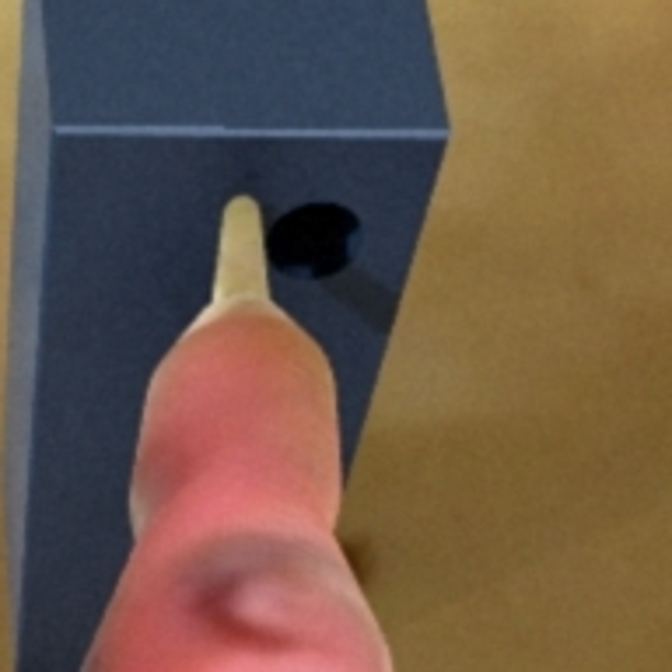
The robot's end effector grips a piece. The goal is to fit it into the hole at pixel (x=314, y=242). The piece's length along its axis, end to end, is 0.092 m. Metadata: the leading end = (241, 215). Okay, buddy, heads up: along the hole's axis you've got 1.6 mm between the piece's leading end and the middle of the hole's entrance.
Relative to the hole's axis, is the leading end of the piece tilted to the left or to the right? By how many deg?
3 deg right

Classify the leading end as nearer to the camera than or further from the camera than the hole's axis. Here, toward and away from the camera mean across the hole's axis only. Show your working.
Leading end at (241, 215), hole at (314, 242)
Gap along the axis ≈ 1.6 mm
Pushed straight in, it lands at (239, 200)
Its miss has a component of 53.9 px nearer to the camera
Scale that way ≈ 8.26 px/mm
Offset = 53.9 / 8.26 = 6.5 mm
=> nearer

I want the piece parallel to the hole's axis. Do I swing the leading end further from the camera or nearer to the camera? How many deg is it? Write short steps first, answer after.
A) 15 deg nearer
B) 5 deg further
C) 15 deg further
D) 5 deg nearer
If it were straight, the piece would be seen about 47° from end-on
It's seen about 32° from end-on
Its tail end leans 47 - 32 = 15° nearer to the camera, so its leading end points further from the camera
=> A
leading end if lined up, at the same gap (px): (316, 256)
